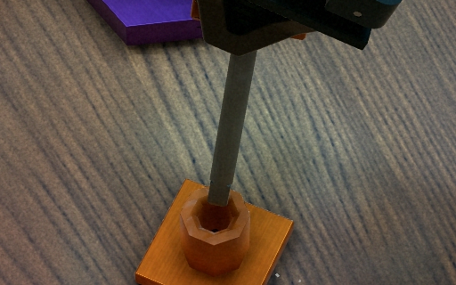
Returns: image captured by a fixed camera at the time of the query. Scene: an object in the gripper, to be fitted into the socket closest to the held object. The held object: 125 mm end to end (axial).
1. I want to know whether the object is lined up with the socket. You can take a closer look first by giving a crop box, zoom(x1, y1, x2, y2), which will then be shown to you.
zoom(160, 140, 280, 260)
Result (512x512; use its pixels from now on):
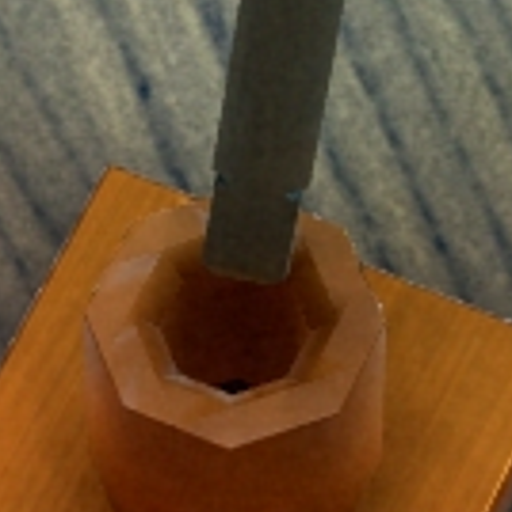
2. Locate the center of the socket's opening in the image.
[234, 315]
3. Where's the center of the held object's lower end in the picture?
[247, 254]
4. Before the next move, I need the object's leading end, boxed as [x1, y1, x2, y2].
[203, 216, 291, 292]
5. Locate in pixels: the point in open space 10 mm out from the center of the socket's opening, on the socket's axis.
[234, 263]
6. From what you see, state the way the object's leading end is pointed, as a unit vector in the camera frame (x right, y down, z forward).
[-0.10, 0.58, 0.81]
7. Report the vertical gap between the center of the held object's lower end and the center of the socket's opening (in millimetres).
10
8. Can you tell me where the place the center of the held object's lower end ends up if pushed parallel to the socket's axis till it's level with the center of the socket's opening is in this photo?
[247, 303]
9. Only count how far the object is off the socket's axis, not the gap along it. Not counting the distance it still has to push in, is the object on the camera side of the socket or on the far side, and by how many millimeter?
On the far side, 1 mm.
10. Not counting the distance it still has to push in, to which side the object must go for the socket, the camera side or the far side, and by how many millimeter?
To the camera side, 1 mm.
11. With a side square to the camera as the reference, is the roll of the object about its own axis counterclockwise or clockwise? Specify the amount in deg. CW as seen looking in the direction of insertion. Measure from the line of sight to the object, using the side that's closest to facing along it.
1° clockwise
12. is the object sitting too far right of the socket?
yes
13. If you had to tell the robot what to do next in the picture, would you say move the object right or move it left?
I'd say move it left.
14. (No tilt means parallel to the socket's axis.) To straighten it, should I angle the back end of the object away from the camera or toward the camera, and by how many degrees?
Toward the camera, 5 degrees
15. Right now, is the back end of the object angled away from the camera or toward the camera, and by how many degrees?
Away from the camera, 5 degrees
